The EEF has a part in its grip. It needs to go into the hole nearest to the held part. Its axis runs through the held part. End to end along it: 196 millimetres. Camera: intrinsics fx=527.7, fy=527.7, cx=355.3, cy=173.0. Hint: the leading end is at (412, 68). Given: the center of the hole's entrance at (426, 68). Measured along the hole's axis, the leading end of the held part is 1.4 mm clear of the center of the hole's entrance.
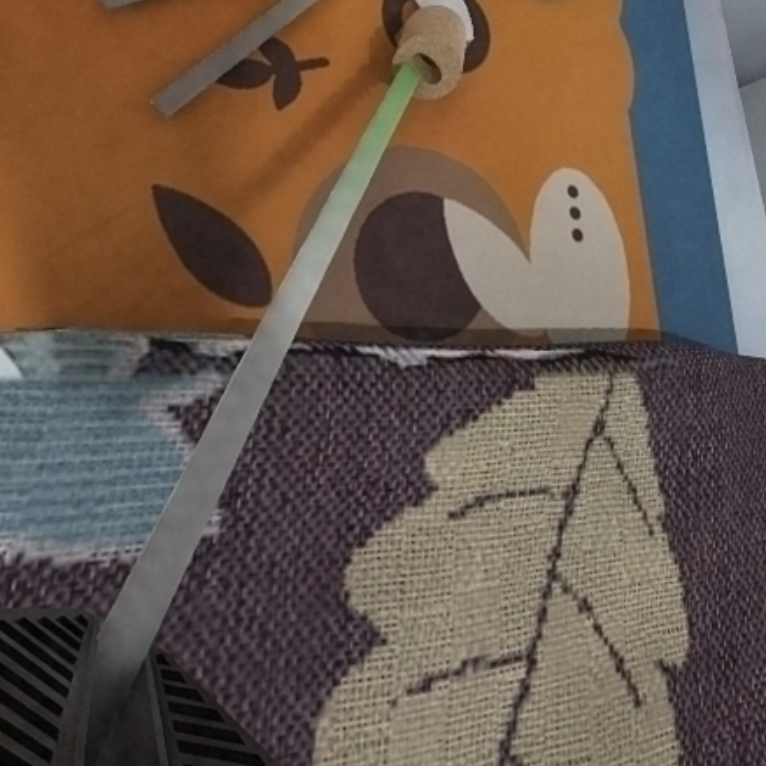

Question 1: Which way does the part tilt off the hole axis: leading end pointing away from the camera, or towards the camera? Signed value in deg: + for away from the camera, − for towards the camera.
-6
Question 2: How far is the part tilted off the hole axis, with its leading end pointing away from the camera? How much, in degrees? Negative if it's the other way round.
-6
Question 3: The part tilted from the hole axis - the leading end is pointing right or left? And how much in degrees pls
Right, 5 degrees
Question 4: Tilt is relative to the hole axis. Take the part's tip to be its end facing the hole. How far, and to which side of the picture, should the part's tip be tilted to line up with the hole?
5° to the left
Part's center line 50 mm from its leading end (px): (371, 150)
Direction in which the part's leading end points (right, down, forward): [0.33, -0.64, 0.70]
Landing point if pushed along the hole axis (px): (413, 66)
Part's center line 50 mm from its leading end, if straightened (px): (390, 141)
